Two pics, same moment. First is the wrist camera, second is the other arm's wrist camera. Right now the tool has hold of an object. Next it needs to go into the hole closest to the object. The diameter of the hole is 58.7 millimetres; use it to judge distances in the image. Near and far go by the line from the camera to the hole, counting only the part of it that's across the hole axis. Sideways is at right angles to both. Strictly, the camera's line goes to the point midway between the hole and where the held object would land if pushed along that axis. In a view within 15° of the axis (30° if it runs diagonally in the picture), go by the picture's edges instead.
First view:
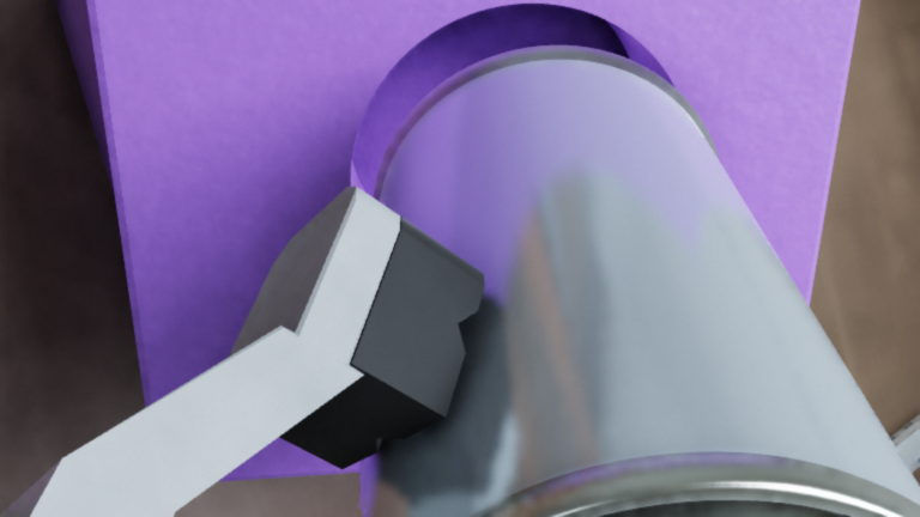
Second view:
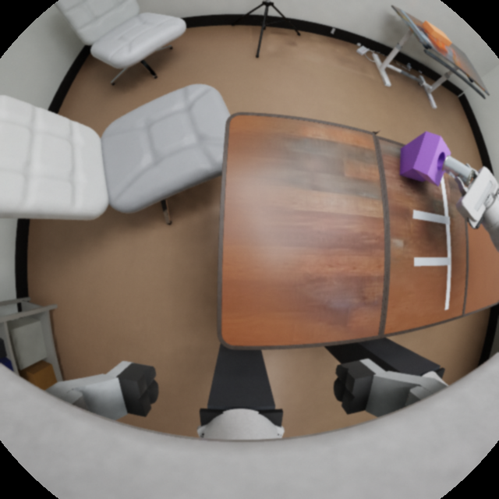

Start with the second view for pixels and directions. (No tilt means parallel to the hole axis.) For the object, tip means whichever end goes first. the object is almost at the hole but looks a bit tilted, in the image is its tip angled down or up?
its tip is angled up.
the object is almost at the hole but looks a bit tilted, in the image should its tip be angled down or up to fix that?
its tip should be angled down.
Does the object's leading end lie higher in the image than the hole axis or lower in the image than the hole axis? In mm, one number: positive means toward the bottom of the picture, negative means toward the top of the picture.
-0.7
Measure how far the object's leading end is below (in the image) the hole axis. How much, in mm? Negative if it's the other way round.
-0.7
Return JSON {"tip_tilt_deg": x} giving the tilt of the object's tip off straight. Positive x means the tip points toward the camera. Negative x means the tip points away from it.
{"tip_tilt_deg": 5}
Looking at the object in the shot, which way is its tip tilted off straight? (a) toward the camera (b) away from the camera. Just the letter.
a
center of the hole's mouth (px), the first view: [523, 178]
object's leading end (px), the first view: [546, 210]
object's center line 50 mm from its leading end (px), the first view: [597, 420]
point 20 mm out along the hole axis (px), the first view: [547, 222]
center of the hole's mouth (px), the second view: [441, 161]
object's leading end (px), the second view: [445, 163]
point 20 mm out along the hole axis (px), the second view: [446, 163]
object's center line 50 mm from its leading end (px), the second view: [459, 171]
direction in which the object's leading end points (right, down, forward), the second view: [-0.41, -0.62, 0.67]
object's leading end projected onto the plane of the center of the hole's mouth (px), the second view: [441, 161]
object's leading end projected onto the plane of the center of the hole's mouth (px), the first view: [526, 175]
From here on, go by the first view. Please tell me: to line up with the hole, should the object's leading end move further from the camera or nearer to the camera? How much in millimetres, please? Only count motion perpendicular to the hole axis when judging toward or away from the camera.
further, 0.3 mm
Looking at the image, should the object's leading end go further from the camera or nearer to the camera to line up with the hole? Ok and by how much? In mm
further, 0.3 mm
